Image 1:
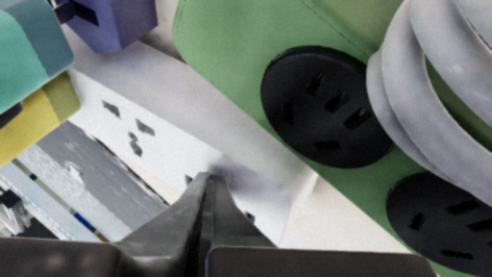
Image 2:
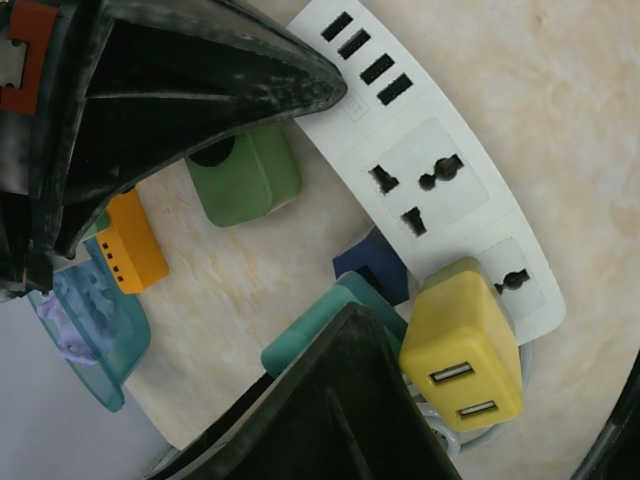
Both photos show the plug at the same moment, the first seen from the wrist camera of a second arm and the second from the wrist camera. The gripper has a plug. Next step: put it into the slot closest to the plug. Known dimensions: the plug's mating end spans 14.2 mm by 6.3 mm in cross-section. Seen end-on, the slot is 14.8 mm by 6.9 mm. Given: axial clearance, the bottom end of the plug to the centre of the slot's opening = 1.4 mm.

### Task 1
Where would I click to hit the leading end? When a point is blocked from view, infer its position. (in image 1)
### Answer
(62, 5)
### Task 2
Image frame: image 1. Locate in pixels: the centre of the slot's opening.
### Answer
(83, 12)
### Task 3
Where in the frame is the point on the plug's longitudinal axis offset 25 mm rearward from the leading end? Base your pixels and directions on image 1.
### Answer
(7, 35)
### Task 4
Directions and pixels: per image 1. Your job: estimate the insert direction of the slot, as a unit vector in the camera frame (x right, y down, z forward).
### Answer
[0.54, -0.63, 0.56]
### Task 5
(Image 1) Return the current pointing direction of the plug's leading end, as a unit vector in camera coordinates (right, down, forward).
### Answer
[0.46, -0.64, 0.61]
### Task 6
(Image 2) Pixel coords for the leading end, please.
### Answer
(382, 298)
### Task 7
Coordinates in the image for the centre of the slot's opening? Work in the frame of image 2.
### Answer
(370, 280)
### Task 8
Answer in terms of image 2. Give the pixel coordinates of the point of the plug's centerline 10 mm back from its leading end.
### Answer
(374, 310)
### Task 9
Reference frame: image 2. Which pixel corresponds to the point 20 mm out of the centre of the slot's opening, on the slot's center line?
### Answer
(355, 304)
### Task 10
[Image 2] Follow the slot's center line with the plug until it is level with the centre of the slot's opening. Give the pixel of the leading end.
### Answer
(383, 297)
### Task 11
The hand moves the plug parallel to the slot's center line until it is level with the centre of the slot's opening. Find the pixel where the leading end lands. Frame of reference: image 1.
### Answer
(65, 3)
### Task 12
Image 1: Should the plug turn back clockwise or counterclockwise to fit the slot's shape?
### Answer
clockwise
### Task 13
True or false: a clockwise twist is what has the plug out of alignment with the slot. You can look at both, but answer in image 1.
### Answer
False
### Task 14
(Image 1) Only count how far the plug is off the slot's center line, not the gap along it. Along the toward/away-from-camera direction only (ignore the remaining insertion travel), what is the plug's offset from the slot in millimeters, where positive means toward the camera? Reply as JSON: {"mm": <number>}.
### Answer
{"mm": -8.6}
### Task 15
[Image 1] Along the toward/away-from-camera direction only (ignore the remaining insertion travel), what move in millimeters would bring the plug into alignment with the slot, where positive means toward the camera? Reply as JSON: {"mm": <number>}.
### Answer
{"mm": 8.6}
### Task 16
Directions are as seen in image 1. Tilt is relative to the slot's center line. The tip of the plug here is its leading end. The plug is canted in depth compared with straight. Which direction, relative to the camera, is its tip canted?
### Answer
Away from the camera
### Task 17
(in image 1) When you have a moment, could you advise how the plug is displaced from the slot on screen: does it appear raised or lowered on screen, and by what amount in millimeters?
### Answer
Raised, 5.5 mm
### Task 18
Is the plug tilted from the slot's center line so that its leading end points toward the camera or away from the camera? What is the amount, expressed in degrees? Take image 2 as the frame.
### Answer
Away, 1 degree
